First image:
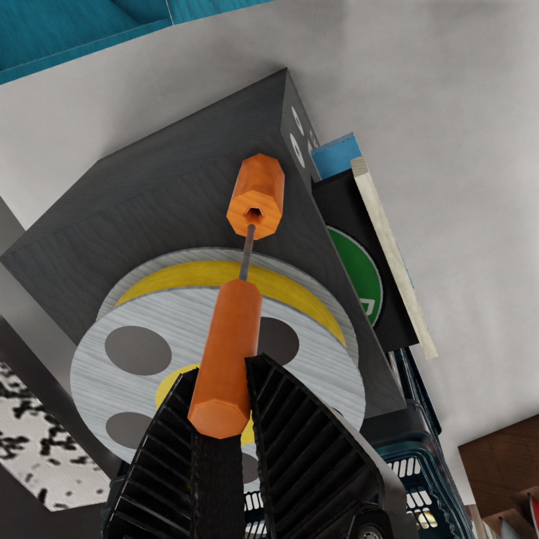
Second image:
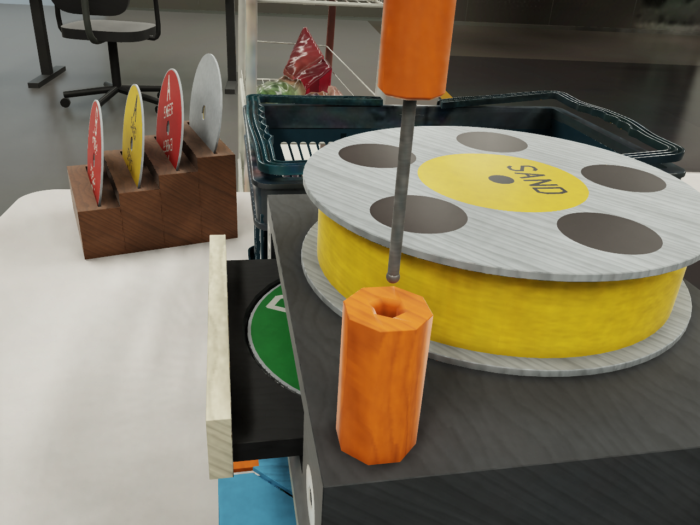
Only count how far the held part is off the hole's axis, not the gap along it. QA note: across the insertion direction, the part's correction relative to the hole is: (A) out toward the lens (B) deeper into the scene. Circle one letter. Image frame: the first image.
A
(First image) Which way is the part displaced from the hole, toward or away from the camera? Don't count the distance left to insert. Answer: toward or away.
away
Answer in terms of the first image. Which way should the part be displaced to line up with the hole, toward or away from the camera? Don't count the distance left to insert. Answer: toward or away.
toward
